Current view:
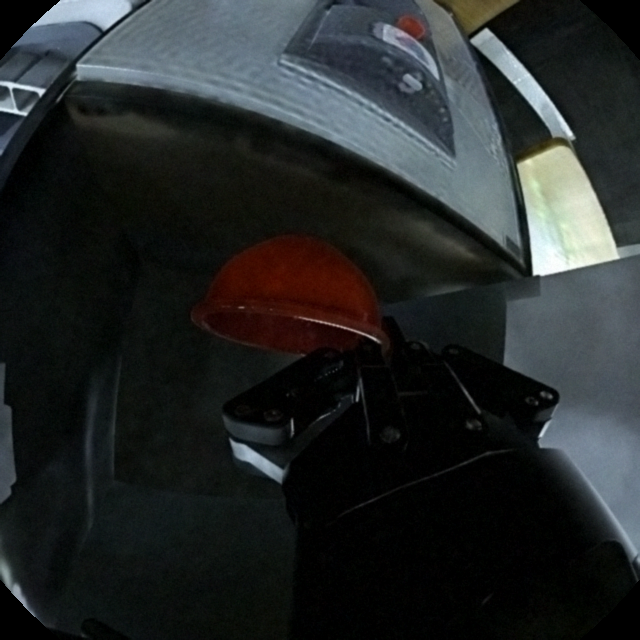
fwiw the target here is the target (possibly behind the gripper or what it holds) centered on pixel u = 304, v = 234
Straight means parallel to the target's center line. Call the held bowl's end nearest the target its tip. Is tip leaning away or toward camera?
away
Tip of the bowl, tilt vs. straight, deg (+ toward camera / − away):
-6°
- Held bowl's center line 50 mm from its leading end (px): (289, 335)
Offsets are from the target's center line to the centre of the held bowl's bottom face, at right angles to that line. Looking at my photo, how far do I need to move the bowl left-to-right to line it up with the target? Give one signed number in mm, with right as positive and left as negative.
-1.3 mm
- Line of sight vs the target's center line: 65°
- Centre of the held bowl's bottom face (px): (302, 255)
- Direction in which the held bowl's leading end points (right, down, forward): [0.13, -0.96, 0.26]
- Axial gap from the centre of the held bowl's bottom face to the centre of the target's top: 14.7 mm
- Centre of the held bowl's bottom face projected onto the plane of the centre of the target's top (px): (307, 233)
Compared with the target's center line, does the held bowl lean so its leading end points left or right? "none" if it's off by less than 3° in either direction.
none
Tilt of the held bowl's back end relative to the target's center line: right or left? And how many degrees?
Right, 1°
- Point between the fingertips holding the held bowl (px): (373, 331)
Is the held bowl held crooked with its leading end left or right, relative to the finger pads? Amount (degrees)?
Right, 7°
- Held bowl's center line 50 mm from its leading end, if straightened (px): (287, 336)
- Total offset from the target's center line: 2.4 mm
